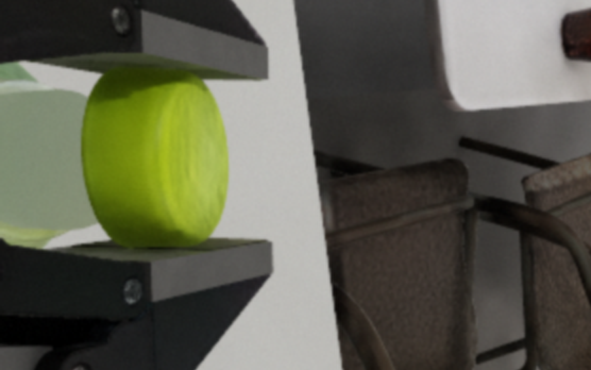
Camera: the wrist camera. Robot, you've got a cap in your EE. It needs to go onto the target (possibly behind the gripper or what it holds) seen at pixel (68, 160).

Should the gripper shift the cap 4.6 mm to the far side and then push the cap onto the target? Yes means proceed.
No. Swing the cap's back end 27 degrees to the near side, pivoting on its leading end. Then make that move, and push it straight on.
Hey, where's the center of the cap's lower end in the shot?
(129, 158)
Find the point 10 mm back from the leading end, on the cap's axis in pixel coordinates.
(190, 158)
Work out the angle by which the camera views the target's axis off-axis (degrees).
35 degrees
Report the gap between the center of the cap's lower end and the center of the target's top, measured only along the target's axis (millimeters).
22.0 mm
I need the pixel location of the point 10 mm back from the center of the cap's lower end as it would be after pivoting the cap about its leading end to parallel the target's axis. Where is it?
(172, 157)
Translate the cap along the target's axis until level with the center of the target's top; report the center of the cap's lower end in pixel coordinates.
(43, 160)
